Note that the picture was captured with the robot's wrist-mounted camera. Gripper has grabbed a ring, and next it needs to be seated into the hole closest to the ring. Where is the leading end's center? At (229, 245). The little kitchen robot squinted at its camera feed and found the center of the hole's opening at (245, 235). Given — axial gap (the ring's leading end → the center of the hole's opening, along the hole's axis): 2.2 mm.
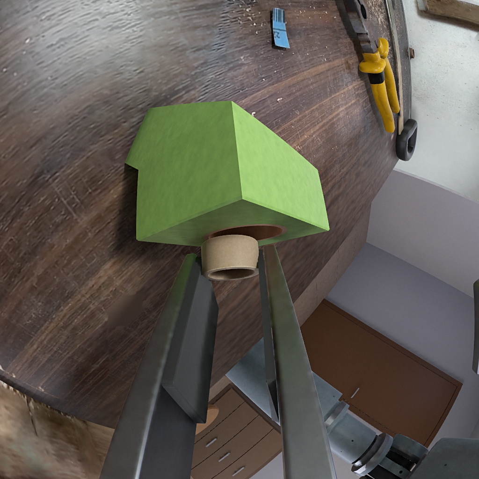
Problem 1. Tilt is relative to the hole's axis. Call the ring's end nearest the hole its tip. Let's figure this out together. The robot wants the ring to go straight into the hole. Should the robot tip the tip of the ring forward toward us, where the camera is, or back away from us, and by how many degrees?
Forward toward us, 9.7 degrees.
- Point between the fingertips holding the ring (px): (235, 281)
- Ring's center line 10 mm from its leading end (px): (231, 271)
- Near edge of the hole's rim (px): (246, 226)
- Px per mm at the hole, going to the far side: 0.6
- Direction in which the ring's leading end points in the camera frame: [-0.09, -0.93, 0.35]
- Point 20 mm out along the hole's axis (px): (251, 292)
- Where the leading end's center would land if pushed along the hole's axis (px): (228, 239)
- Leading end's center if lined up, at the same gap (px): (246, 241)
